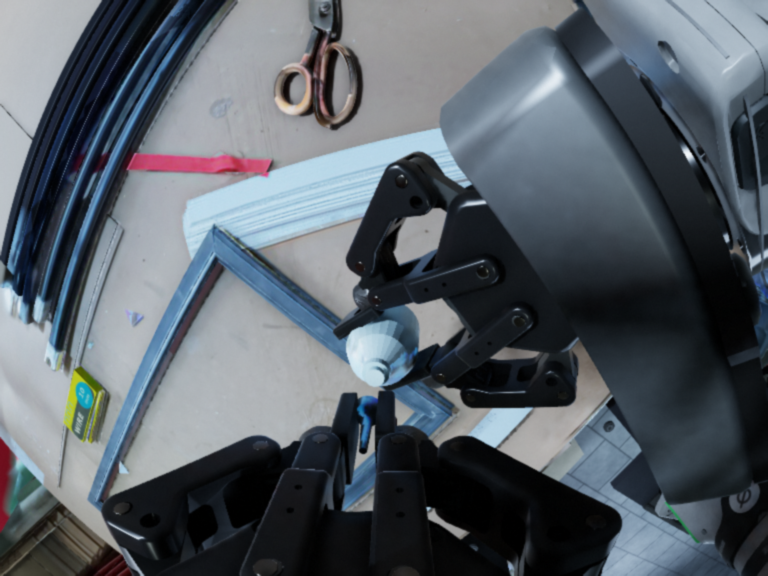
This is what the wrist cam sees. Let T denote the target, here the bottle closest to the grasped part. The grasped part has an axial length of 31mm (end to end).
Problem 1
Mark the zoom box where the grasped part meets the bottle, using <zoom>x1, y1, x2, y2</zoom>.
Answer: <zoom>330, 350, 450, 470</zoom>
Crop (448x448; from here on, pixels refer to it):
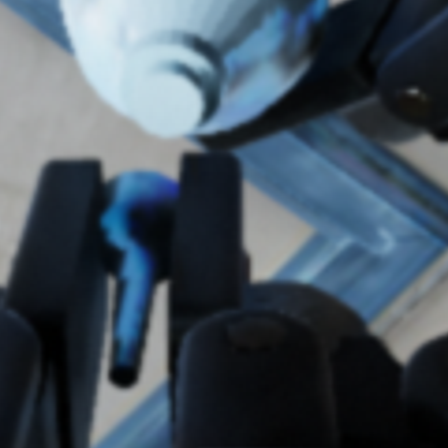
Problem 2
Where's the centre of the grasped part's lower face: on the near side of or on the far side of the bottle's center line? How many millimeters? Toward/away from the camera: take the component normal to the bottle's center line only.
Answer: Far side, 6.9 mm
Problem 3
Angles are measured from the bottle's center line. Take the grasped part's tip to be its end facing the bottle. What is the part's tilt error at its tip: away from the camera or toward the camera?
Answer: The tip is off by 3° away from the camera.
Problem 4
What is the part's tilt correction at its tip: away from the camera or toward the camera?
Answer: The tip needs 3° toward the camera.
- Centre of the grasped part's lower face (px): (143, 219)
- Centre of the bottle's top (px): (166, 105)
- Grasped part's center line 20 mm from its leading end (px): (128, 311)
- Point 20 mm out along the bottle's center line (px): (150, 184)
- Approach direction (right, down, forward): [0.07, -0.23, 0.97]
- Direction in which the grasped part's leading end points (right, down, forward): [0.04, -0.19, 0.98]
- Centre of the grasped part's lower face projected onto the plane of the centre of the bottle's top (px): (157, 153)
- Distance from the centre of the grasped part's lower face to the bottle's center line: 6.9 mm
